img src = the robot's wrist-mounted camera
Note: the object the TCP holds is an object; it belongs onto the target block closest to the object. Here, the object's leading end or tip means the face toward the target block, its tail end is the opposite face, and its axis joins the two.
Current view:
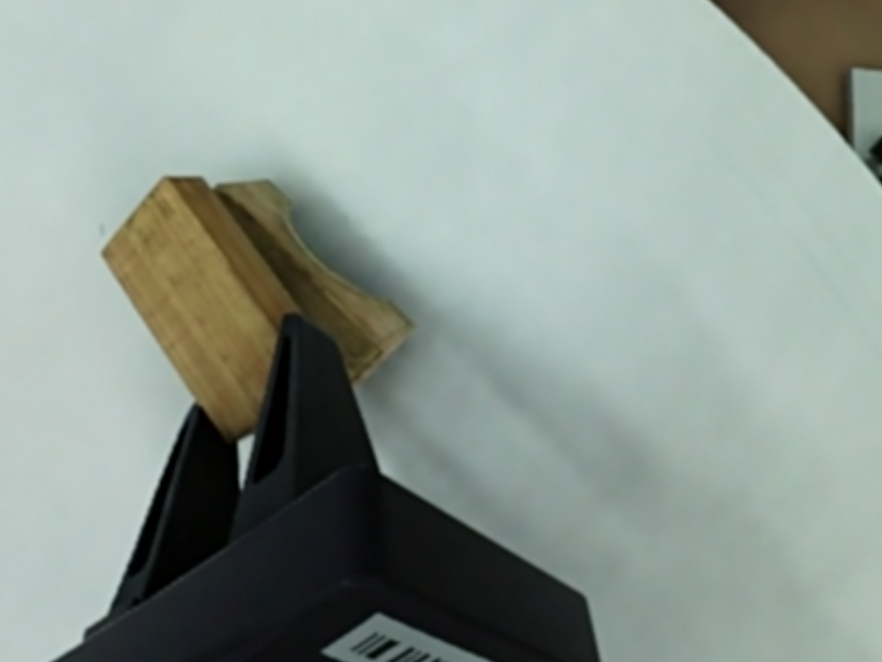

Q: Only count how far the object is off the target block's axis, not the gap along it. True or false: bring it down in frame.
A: True

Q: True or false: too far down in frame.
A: False

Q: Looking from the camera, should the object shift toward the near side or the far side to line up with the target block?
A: Near side

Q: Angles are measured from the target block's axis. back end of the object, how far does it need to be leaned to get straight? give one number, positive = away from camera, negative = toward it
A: -3°

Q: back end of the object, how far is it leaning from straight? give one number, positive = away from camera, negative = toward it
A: +3°

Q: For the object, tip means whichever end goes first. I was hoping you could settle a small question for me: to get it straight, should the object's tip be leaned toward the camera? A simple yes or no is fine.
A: No

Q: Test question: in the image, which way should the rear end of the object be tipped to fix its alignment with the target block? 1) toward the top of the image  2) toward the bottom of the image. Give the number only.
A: 2

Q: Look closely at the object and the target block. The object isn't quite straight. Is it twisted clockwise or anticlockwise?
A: clockwise

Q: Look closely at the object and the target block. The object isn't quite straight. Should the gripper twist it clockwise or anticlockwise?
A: anticlockwise
